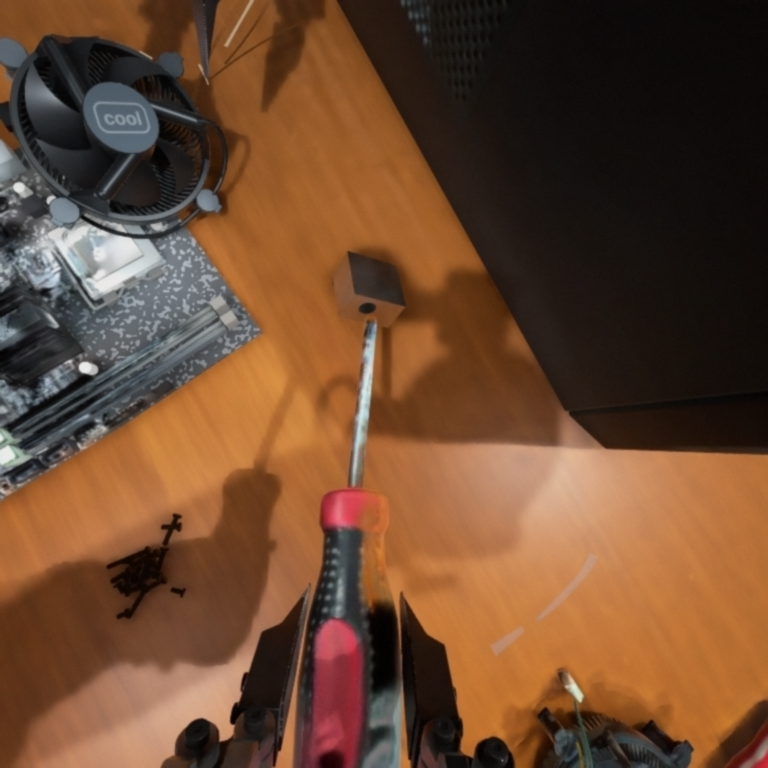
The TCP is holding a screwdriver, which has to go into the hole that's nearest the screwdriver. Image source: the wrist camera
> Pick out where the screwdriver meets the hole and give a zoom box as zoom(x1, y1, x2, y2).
zoom(290, 240, 430, 380)
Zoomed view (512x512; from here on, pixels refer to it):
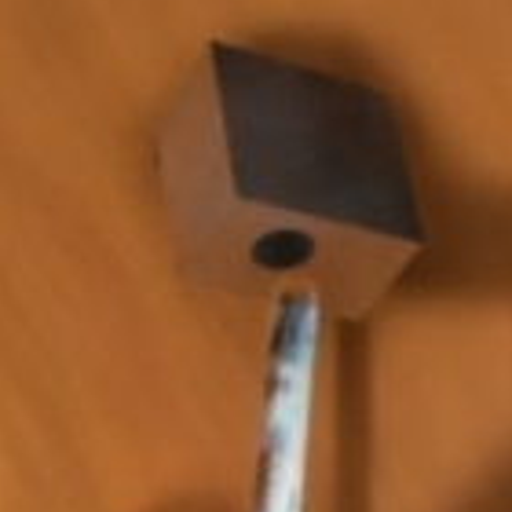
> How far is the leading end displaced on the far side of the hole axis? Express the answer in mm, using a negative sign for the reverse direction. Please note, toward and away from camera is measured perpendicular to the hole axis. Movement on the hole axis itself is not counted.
-13.6
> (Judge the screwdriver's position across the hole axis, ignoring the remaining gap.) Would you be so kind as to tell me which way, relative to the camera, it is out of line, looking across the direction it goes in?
Toward the camera
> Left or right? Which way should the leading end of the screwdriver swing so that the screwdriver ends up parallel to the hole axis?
left
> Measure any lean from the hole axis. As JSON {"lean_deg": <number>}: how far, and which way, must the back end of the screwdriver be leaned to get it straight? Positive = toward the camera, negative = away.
{"lean_deg": 2}
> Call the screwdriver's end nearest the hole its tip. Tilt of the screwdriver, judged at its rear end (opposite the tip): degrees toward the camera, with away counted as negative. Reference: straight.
-2°
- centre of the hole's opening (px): x=282, y=249
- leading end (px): x=295, y=284
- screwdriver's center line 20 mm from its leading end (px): x=291, y=400
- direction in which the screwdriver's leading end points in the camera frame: [0.02, -0.89, 0.45]
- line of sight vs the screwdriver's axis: 55°
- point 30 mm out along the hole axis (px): x=310, y=402
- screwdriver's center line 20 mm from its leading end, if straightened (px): x=315, y=394
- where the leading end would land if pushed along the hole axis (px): x=278, y=192
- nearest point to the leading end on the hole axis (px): x=299, y=339
